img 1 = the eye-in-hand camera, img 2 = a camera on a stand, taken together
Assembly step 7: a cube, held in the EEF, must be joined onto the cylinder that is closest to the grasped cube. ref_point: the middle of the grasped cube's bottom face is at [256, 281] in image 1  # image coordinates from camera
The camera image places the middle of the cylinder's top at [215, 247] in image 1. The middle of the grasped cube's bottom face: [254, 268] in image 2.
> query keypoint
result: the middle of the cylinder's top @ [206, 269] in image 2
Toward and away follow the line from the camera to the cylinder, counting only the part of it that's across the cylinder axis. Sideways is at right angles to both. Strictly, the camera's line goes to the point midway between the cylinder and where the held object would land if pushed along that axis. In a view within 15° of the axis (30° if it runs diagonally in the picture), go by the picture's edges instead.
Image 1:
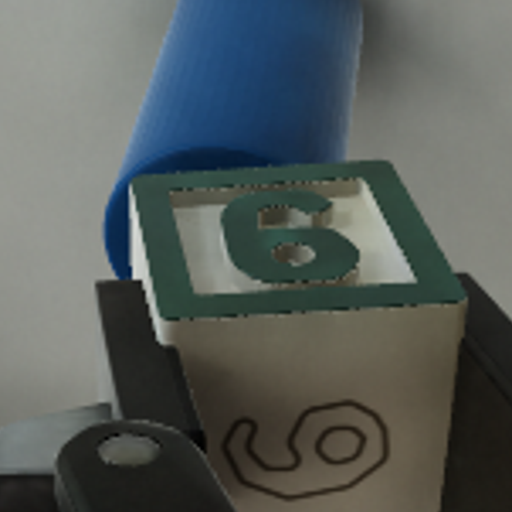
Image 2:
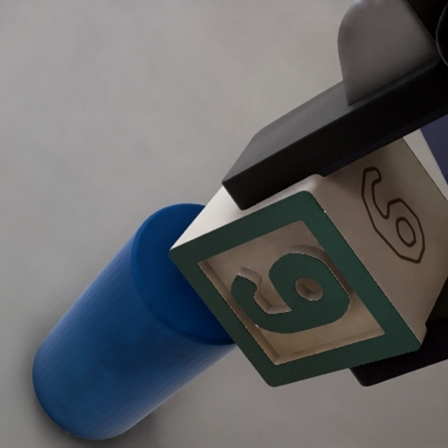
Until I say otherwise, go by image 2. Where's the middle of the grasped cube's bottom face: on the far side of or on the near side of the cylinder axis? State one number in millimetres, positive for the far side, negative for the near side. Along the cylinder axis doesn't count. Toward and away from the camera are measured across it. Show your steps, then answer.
Image 2: leading end at [254, 268], cylinder at [206, 269]
Image 1: leading end at [256, 281], cylinder at [215, 247]
Let g be the gap along the axis, d the offset away from image 2's camera, and s the offset downward in image 2
s ≈ 5.6 mm
In image 2 it looks 6.1 mm out along the axis: 0.61 g + 0.79 d - 0.02 s = 6.1
In image 1 it looks 2.7 mm out along the axis: 0.61 g - 0.79 d - 0.03 s = 2.7
Solving: g = 7.4 mm, d = 2.1 mm
=> 2.1
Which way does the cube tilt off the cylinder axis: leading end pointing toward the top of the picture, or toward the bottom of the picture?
Up
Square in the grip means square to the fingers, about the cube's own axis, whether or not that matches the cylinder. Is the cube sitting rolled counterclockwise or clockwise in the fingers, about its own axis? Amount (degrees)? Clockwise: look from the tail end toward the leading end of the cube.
Counterclockwise, 2°
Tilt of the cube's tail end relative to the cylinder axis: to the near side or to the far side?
Far side
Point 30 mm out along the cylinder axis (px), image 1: [177, 414]
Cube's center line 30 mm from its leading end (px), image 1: [311, 440]
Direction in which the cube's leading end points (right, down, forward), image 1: [0.00, -0.41, 0.91]
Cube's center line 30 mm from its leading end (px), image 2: [396, 214]
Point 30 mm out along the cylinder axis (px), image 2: [292, 189]
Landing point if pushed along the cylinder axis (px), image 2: [234, 285]
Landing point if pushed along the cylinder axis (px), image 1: [263, 243]
